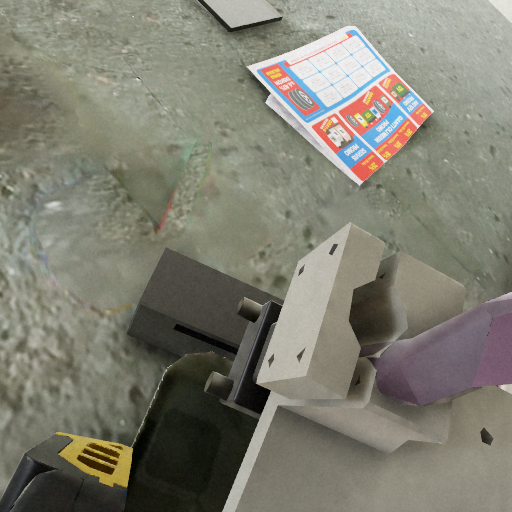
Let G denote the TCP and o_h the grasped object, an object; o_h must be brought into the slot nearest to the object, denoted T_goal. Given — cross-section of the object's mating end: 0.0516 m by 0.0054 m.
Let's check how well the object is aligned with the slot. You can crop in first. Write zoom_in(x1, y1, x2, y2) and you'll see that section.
zoom_in(30, 222, 320, 512)
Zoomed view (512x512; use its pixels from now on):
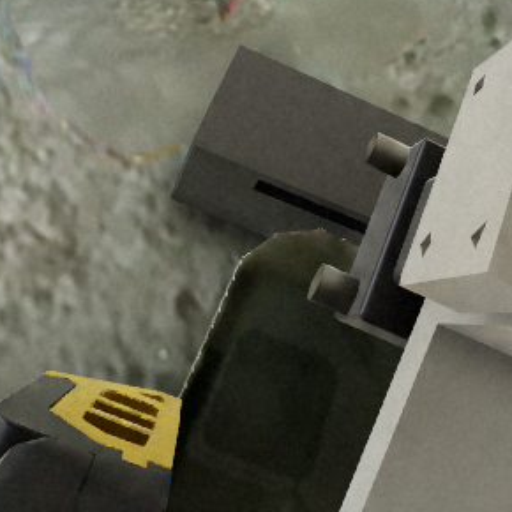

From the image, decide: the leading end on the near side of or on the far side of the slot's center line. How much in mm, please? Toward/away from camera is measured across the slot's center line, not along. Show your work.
Leading end at (358, 247), slot at (345, 221)
Gap along the axis ≈ 6.2 mm
Pushed straight in, it lands at (364, 227)
Its miss has a component of 0.3 px to the far side
Scale that way ≈ 1.36 px/mm
Offset = 0.3 / 1.36 = 0.2 mm
=> Far side, 0.2 mm

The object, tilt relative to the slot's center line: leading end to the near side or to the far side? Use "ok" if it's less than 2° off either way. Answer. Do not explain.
ok

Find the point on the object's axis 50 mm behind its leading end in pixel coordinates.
(293, 450)

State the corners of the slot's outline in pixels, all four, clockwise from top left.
(258, 179), (437, 252), (425, 259), (252, 189)

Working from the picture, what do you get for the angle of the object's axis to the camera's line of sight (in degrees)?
71°

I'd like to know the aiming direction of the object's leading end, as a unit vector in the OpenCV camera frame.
[0.26, -0.78, 0.57]
